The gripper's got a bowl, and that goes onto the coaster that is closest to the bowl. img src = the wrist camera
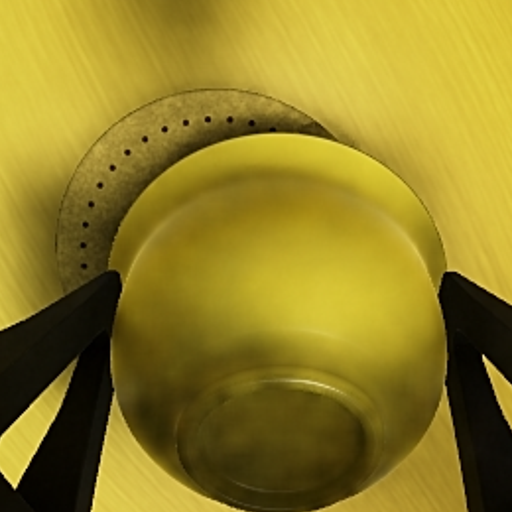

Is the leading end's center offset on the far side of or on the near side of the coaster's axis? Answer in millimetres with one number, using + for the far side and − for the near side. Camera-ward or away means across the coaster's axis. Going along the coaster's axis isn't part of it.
12.8
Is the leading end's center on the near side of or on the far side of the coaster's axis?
far side
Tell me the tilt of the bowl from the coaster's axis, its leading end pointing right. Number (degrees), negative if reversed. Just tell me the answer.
9
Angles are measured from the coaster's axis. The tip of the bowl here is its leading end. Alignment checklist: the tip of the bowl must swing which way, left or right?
left
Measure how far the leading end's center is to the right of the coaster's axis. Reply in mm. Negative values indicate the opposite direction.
12.2
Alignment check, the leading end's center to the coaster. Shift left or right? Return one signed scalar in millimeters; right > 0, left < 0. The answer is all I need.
-12.2
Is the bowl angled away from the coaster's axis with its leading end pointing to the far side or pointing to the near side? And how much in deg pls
5° to the near side
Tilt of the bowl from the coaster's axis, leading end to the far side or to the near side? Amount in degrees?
5° to the near side
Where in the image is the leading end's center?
(277, 304)
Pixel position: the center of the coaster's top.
(218, 257)
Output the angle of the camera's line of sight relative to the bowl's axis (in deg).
26
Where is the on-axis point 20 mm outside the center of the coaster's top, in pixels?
(220, 278)
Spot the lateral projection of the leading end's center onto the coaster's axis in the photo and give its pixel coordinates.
(219, 271)
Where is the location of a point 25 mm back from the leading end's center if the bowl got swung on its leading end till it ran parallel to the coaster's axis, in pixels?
(293, 342)
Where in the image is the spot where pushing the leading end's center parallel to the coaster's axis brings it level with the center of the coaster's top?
(271, 288)
